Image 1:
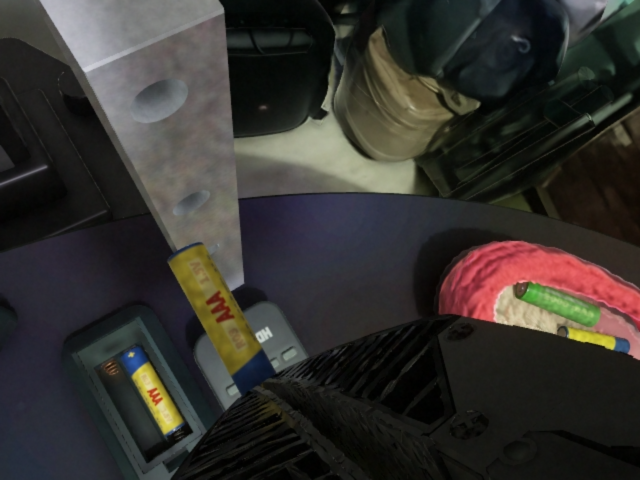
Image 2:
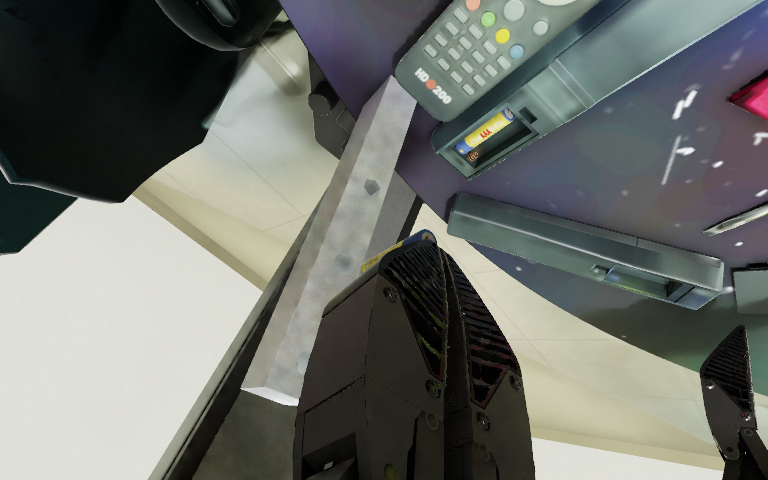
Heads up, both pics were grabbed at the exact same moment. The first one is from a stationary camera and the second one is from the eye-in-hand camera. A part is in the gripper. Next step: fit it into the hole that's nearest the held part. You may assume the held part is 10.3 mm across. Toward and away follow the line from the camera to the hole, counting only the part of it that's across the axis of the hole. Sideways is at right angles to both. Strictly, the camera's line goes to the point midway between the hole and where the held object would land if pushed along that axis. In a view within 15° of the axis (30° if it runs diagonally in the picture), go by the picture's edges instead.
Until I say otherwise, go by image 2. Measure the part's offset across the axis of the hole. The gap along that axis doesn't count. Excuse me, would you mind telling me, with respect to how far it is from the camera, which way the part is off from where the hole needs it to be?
Too far from the camera
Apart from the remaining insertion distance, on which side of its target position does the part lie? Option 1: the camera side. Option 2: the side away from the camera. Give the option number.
2
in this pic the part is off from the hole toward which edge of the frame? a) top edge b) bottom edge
b
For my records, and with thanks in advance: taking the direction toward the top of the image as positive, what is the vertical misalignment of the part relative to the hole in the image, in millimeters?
-9 mm
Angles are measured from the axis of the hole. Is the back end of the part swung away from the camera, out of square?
Yes
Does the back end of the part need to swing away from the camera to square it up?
No
